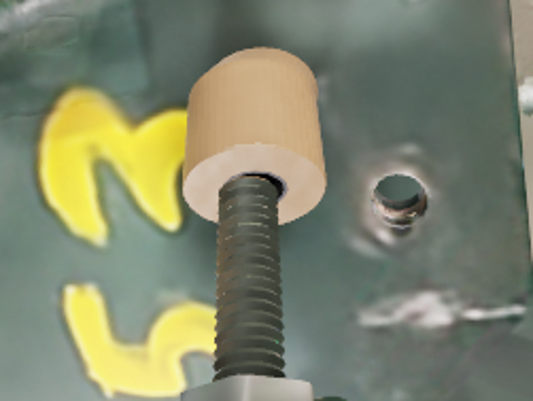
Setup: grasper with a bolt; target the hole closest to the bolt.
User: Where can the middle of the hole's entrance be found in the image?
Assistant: (254, 190)
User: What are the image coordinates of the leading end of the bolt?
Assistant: (248, 190)
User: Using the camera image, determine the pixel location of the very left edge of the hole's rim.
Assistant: (225, 191)
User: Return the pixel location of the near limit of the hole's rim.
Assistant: (254, 173)
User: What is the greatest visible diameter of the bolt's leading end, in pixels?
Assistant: 60 px
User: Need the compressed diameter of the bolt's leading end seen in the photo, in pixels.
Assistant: 33 px
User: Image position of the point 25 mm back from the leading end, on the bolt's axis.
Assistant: (249, 357)
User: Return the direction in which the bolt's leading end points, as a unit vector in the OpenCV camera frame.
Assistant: [-0.05, -0.69, 0.72]
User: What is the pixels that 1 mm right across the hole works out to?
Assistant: 5.3
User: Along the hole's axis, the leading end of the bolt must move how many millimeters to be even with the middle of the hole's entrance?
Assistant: 12 mm
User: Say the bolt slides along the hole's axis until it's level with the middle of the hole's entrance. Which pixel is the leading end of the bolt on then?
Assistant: (247, 132)
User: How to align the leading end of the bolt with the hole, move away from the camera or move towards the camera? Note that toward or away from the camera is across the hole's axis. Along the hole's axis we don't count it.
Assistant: away
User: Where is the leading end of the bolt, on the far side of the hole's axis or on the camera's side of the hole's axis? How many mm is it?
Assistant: camera's side, 17 mm
